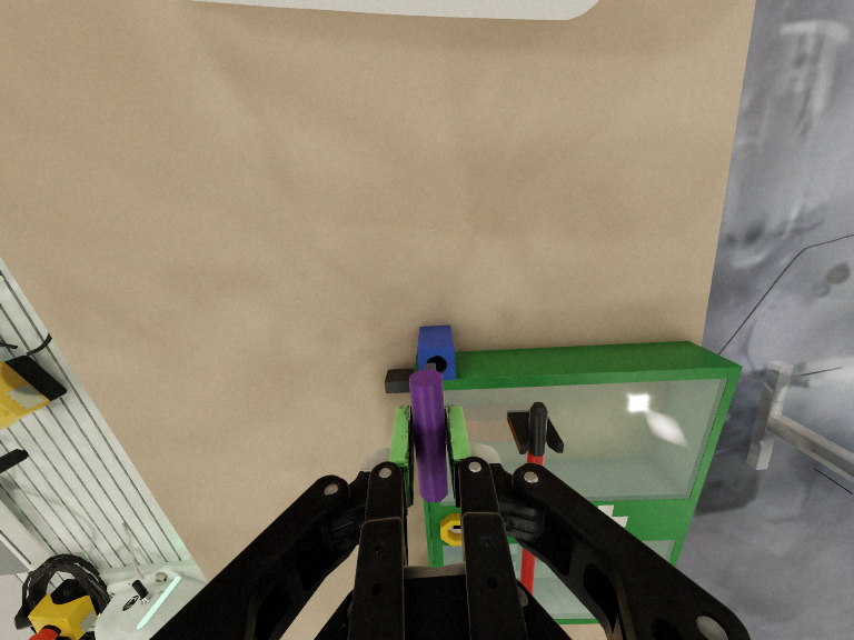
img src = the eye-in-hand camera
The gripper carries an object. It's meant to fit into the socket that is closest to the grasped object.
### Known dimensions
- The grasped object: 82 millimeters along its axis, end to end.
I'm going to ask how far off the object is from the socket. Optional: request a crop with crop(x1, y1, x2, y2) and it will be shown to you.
crop(390, 300, 510, 420)
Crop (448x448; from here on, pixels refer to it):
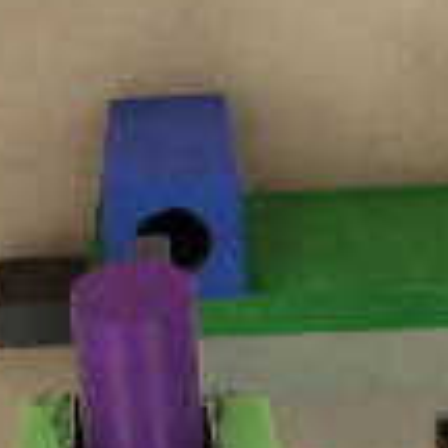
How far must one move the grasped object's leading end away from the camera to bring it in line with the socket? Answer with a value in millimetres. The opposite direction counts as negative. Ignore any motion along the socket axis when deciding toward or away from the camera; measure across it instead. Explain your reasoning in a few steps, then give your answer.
Leading end at (149, 249), socket at (173, 243)
Gap along the axis ≈ 7.4 mm
Pushed straight in, it lands at (149, 231)
Its miss has a component of 11.7 px towards the camera
Scale that way ≈ 4.38 px/mm
Offset = 11.7 / 4.38 = 2.7 mm
Answer: 2.7
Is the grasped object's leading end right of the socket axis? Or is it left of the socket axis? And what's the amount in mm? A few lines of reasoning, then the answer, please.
Leading end at (149, 249), socket at (173, 243)
Gap along the axis ≈ 7.4 mm
Pushed straight in, it lands at (149, 231)
Its miss has a component of 22.9 px left
Scale that way ≈ 4.9 px/mm
Offset = 22.9 / 4.9 = 4.7 mm
Answer: left, 4.7 mm
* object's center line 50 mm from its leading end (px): (149, 404)
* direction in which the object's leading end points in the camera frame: [0.01, -0.32, 0.95]
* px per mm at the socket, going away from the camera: 4.4
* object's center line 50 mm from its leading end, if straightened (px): (148, 406)
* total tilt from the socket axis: 0°
